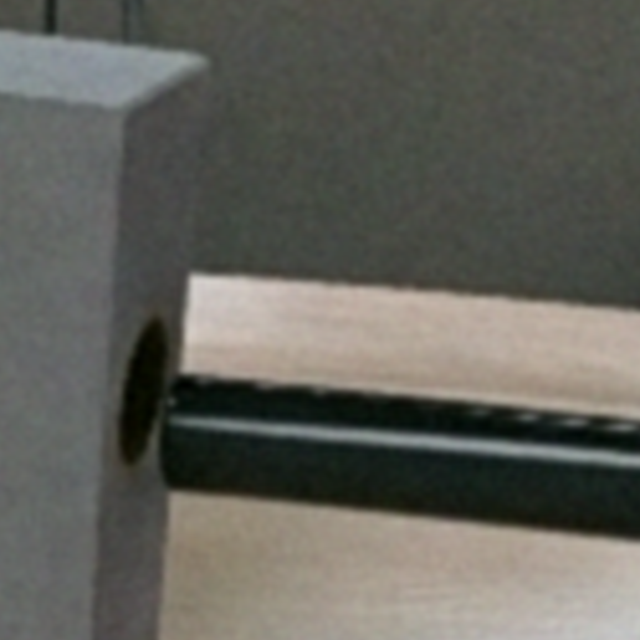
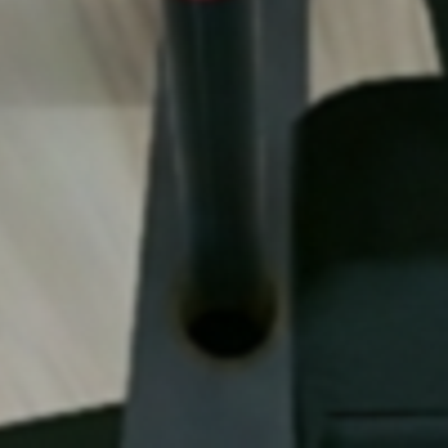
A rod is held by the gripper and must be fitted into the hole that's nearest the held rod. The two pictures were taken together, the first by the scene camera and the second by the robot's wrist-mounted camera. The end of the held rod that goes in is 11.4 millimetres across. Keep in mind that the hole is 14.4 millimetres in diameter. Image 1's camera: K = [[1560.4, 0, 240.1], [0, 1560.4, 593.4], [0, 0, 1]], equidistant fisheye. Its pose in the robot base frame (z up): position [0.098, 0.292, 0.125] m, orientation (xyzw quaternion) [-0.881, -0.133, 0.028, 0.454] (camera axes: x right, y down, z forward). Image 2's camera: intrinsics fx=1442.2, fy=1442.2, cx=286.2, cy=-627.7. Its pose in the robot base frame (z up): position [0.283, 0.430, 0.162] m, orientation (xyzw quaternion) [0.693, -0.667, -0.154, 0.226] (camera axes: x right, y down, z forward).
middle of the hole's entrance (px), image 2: (228, 304)
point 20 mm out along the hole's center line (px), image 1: (352, 432)
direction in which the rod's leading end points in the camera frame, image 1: [-0.98, -0.11, 0.15]
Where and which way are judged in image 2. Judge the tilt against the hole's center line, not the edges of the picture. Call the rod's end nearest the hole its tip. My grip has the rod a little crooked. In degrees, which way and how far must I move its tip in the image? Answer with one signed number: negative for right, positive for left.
3.8°
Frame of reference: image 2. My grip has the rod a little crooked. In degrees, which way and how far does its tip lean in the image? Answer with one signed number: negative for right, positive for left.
-3.8°
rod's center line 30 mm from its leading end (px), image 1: (485, 465)
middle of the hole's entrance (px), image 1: (143, 392)
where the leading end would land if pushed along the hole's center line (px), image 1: (142, 427)
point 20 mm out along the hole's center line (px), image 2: (234, 227)
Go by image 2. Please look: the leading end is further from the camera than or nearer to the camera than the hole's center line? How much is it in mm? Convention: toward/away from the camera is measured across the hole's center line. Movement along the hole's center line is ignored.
further, 3.8 mm
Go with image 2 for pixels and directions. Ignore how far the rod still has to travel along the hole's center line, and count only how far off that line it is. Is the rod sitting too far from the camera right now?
Yes
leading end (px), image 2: (227, 267)
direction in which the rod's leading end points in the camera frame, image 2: [0.01, 0.82, 0.57]
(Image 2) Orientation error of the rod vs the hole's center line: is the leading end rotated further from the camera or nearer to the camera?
further
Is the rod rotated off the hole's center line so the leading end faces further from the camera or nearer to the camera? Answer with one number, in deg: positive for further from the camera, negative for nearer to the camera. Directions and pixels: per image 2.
4.2
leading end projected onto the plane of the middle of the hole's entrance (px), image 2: (226, 276)
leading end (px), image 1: (167, 431)
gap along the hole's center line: 2.4 mm
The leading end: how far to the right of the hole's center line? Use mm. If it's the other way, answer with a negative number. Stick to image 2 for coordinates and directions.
-0.6
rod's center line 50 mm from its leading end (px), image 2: (214, 82)
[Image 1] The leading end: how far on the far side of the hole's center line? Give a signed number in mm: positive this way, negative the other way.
2.0
